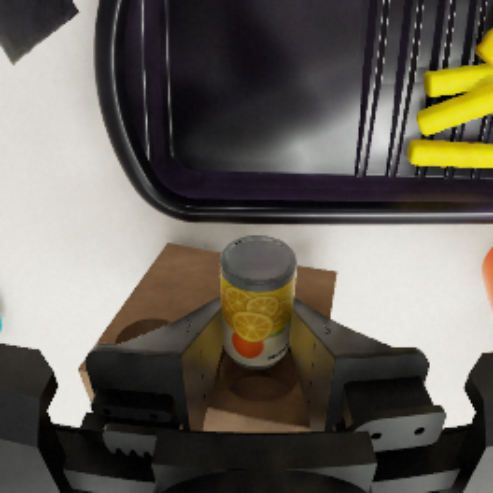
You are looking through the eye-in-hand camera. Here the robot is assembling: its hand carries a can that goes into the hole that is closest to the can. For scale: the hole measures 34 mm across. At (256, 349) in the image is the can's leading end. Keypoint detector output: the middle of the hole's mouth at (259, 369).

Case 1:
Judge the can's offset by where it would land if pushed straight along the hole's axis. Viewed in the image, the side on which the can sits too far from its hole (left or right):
Left

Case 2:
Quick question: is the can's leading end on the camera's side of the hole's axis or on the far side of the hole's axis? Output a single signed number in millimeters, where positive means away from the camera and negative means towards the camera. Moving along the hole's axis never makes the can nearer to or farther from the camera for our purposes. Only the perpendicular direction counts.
11

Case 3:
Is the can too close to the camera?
No.

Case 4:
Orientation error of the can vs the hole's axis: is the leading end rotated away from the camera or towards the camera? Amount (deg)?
3° away

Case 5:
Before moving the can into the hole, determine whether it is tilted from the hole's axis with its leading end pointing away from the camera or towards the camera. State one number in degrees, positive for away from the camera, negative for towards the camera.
3

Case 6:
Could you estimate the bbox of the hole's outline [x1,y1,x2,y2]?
[219, 341, 299, 401]

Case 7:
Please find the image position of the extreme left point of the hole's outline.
(219, 367)

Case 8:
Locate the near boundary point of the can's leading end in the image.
(255, 370)

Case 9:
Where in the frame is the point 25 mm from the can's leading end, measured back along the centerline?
(257, 310)

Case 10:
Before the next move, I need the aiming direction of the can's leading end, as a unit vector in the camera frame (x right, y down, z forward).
[-0.06, 0.88, 0.47]

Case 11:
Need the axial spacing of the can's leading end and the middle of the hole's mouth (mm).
2

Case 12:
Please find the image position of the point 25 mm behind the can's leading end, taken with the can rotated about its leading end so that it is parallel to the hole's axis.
(257, 308)

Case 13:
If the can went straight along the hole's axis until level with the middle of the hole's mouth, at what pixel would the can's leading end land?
(255, 351)
